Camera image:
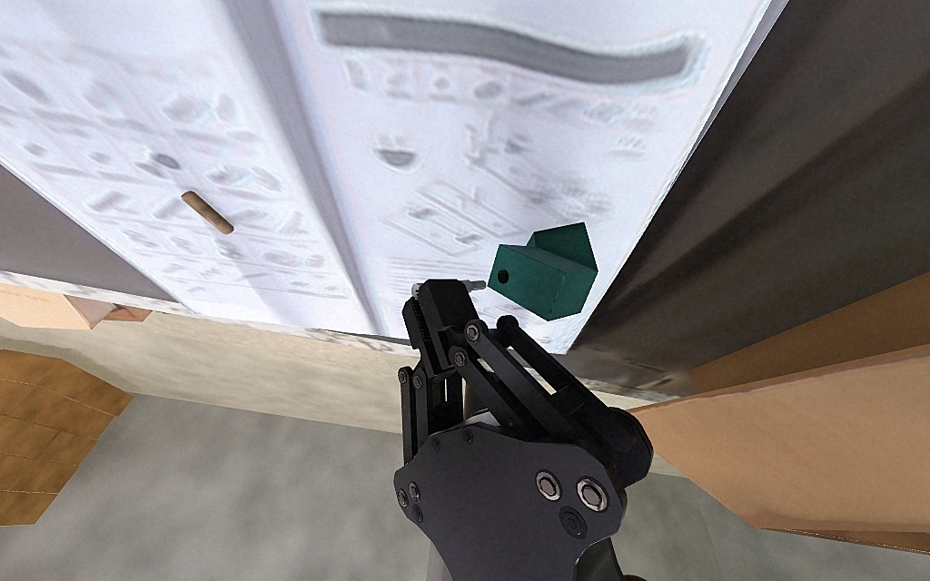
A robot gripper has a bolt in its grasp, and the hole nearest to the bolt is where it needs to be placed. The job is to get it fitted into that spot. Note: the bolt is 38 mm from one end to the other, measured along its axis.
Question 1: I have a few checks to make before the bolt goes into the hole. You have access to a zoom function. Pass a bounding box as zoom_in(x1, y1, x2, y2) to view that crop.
zoom_in(440, 240, 540, 340)
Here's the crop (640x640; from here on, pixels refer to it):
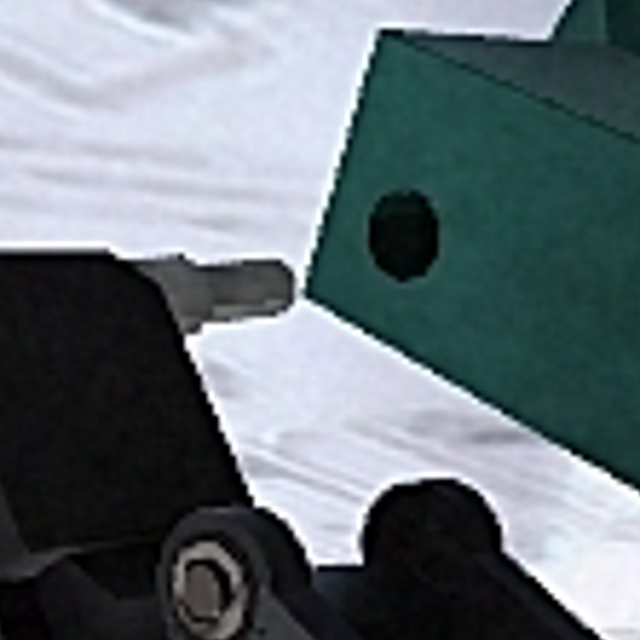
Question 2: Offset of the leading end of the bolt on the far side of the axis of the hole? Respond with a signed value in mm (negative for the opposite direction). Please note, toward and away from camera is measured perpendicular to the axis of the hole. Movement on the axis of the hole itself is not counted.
-2
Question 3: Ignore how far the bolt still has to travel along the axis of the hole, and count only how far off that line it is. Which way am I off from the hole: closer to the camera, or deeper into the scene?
Closer to the camera.
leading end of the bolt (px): (275, 287)
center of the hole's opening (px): (403, 234)
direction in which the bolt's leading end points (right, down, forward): [0.70, -0.08, 0.71]
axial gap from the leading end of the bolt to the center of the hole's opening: 17 mm
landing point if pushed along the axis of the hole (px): (423, 275)
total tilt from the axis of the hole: 2.1°
